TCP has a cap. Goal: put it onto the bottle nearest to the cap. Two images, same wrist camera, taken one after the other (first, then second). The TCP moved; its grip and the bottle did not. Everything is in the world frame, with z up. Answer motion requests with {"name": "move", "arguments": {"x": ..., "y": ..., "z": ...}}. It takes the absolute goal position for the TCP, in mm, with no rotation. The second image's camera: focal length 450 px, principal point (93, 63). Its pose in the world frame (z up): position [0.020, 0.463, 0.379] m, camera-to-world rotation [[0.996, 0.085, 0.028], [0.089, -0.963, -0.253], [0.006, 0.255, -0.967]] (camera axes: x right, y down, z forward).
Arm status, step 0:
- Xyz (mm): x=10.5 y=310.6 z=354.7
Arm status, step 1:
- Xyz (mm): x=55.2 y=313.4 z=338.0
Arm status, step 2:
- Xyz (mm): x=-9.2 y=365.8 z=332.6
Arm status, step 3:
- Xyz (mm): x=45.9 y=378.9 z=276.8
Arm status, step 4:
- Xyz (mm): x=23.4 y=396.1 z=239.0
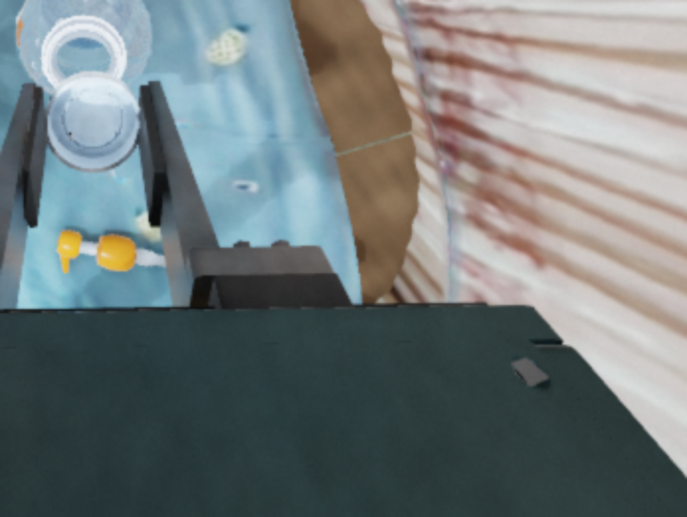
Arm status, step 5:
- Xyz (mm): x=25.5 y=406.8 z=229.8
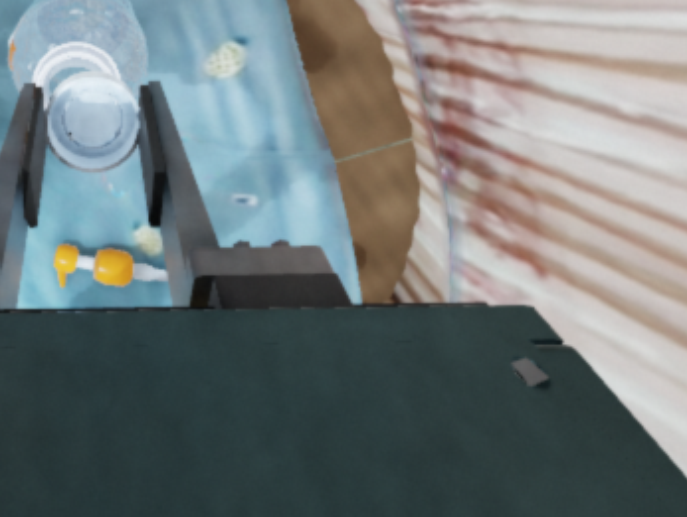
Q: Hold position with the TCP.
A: {"name": "move", "arguments": {"x": 25.5, "y": 406.8, "z": 229.8}}
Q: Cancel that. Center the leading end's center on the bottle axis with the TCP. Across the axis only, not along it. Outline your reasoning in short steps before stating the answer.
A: Now at x=25.5 y=406.8 z=229.8
Move by x=-7.0 y=-1.0 z=0.0
x: 25.5 - 7.0 = 18.5
y: 406.8 - 1.0 = 405.8
z: 229.8 + 0.0 = 229.8
Answer: {"name": "move", "arguments": {"x": 18.5, "y": 405.8, "z": 229.8}}
